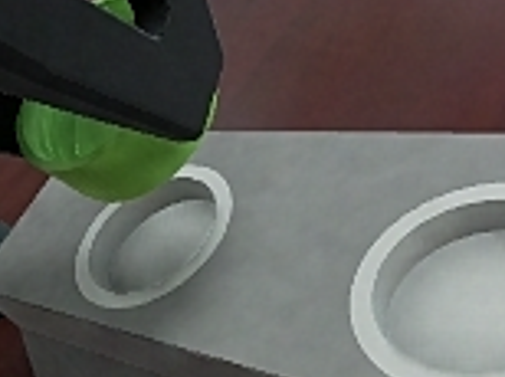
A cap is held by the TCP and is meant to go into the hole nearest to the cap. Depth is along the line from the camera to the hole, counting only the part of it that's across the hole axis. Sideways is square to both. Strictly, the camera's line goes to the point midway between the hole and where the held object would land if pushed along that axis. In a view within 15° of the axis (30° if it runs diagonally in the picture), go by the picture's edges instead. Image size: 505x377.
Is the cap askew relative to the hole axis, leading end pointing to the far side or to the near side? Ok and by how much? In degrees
far side, 9°
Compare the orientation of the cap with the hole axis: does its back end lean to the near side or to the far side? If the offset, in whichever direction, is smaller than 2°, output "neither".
near side
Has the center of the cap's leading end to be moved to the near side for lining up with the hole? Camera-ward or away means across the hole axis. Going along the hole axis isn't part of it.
no
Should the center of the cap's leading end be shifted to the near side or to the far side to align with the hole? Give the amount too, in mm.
far side, 18.2 mm
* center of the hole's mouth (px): (149, 232)
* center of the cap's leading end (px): (143, 123)
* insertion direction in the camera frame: [0.47, 0.54, 0.70]
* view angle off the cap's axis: 54°
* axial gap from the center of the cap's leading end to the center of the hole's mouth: 29.5 mm
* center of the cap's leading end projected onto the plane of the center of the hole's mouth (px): (229, 238)
